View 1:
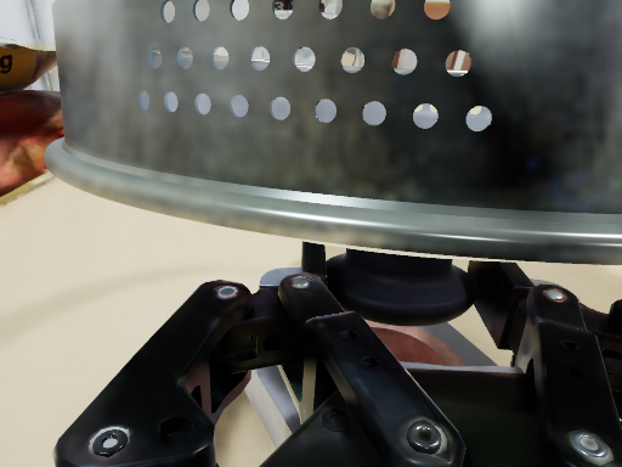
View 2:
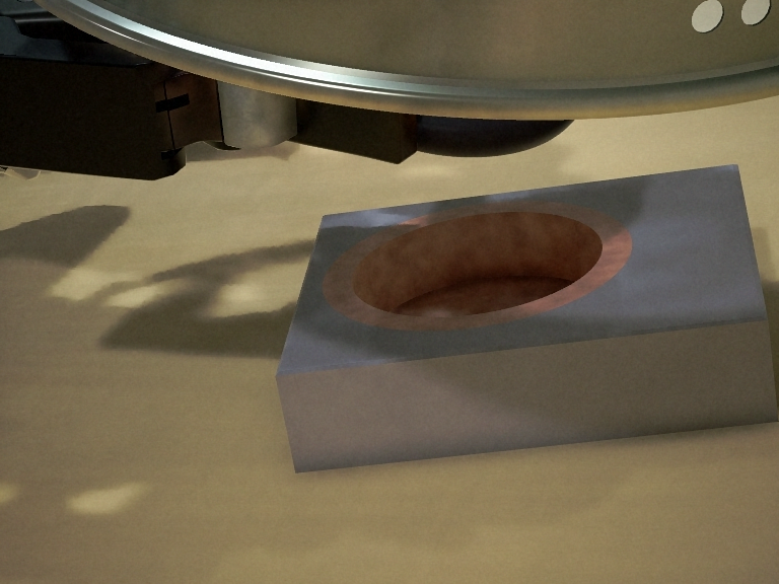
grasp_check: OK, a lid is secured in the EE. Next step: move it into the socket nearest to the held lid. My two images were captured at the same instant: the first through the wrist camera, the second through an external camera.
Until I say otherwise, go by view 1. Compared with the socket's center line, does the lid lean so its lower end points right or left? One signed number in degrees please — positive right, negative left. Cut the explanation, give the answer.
3
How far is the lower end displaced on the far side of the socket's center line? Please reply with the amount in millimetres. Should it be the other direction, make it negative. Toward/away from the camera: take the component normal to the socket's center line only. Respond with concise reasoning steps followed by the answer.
View 1: lower end at [394, 298], socket at [382, 377]
View 2: lower end at [460, 112], socket at [476, 261]
Let g be the gap along the axis, d the offset away from view 1's camera, and s the offset to the right in view 1
s ≈ -0.4 mm
In view 1 it looks 27.2 mm out along the axis: 0.7 g + 0.72 d = 27.2
In view 2 it looks 33.1 mm out along the axis: 0.92 g - 0.3 d - 0.25 s = 33.1
Solving: g = 36.6 mm, d = 2.2 mm
Answer: 2.2
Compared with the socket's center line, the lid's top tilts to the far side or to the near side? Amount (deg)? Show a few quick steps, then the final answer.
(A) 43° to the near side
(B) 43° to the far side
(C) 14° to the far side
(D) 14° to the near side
If it were straight, the lid would be seen about 53° from end-on
It's seen about 67° from end-on
Its top leans 67 - 53 = 14° to the far side, so its lower end points to the near side
Answer: C
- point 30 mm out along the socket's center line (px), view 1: [391, 317]
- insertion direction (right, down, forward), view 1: [-0.04, 0.86, 0.50]
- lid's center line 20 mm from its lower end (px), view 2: [465, 29]
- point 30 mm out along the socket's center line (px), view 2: [456, 139]
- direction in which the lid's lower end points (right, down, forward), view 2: [-0.04, 0.85, 0.52]
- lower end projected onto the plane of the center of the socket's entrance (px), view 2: [484, 263]
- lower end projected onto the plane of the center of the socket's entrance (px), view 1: [381, 372]
